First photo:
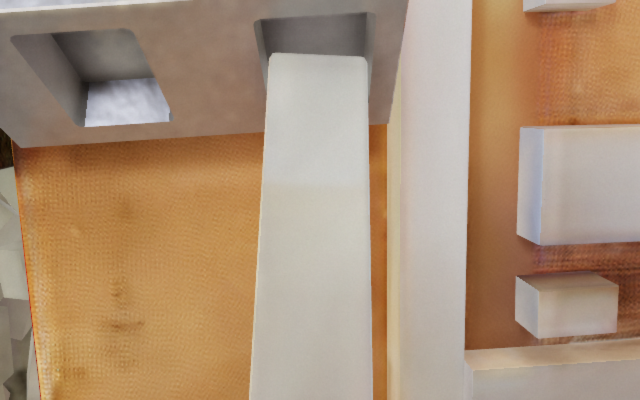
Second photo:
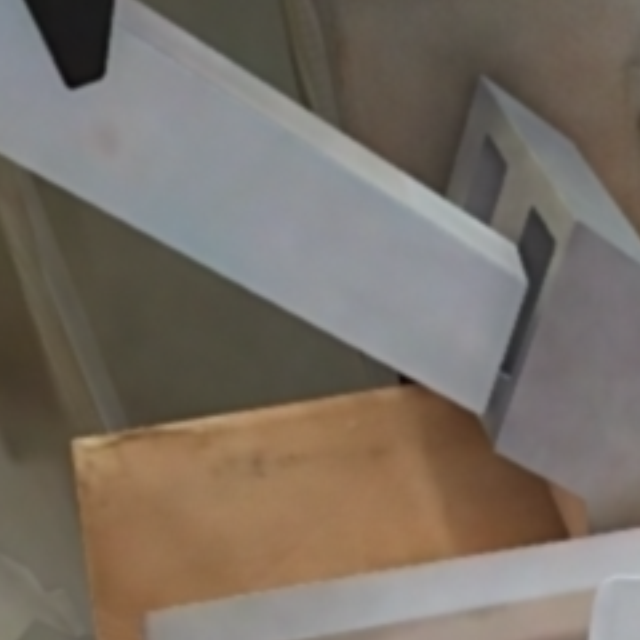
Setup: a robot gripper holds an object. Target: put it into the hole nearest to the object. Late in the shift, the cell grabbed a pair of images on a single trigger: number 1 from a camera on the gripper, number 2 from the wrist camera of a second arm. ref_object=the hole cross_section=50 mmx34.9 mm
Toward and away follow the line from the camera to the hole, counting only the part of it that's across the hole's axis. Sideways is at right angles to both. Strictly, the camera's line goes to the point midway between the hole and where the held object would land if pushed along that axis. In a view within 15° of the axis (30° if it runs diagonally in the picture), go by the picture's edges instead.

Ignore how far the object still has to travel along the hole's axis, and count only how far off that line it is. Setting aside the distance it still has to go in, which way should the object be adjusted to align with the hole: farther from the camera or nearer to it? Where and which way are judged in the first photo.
Nearer

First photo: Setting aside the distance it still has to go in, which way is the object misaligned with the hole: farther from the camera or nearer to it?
Farther

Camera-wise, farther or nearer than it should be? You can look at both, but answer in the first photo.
Farther

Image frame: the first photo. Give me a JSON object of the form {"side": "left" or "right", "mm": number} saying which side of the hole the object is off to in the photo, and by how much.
{"side": "left", "mm": 1}

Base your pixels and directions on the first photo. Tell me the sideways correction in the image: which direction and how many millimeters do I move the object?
Right, 1 mm

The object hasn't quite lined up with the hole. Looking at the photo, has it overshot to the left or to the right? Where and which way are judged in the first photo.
It has overshot to the left.

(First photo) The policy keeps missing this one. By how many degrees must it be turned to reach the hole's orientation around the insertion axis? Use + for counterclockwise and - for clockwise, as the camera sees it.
5°

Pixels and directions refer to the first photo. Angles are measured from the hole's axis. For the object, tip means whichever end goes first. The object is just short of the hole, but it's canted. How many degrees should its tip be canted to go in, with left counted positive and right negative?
+4°

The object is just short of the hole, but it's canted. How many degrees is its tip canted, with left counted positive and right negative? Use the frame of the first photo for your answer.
-4°
